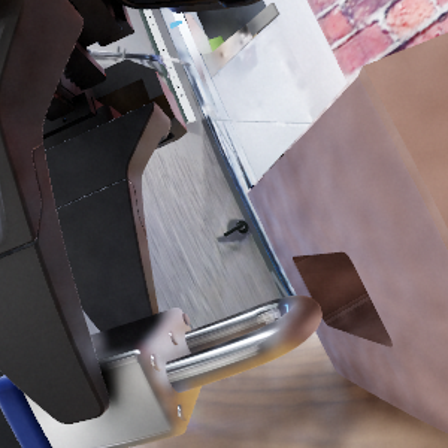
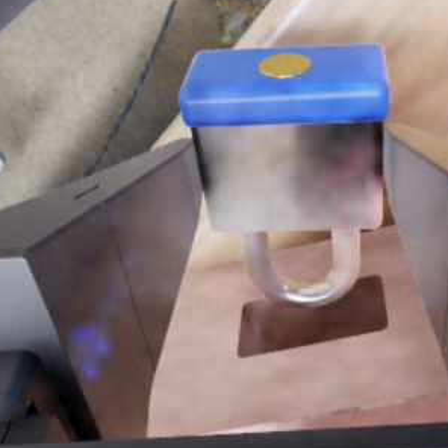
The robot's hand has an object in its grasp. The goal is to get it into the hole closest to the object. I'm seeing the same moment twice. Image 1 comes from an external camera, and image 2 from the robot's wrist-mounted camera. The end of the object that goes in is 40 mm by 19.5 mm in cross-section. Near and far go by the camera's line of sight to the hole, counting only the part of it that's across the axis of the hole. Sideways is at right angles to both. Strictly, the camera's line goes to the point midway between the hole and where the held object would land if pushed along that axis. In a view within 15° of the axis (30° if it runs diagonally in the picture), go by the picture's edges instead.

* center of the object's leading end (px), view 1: (320, 306)
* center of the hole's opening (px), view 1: (334, 295)
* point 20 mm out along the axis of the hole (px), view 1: (253, 337)
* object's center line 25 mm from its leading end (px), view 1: (215, 348)
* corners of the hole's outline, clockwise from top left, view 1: (291, 256), (346, 251), (395, 348), (325, 324)
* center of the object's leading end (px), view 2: (305, 303)
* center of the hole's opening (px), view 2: (310, 315)
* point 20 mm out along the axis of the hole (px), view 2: (289, 262)
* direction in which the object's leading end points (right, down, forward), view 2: [0.07, 0.79, 0.61]
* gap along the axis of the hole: 4.0 mm
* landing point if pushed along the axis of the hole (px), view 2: (310, 314)
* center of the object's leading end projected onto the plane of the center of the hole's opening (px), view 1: (335, 298)
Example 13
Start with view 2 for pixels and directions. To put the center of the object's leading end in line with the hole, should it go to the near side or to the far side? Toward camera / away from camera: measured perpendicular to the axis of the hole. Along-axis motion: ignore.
near side
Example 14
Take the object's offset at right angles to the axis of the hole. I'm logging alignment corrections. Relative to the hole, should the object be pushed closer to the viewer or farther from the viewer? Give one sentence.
It should be pushed closer to the viewer.
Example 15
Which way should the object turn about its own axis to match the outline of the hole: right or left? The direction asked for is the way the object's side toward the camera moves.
right
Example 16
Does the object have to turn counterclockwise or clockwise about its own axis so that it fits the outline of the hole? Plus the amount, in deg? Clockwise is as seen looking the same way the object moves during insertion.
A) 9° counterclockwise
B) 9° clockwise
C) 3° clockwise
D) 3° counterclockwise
D
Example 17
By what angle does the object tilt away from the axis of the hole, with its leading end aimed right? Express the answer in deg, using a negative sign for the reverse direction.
-12
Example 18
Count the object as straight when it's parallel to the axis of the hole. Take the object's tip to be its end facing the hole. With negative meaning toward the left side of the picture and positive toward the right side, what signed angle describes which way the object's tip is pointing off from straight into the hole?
-12°
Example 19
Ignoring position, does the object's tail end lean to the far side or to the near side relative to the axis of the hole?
near side
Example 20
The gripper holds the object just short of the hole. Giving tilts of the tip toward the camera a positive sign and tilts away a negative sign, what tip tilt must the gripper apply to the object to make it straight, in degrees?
+6°
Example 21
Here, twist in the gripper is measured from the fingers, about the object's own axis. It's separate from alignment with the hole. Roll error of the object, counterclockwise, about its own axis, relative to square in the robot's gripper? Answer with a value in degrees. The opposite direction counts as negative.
-4
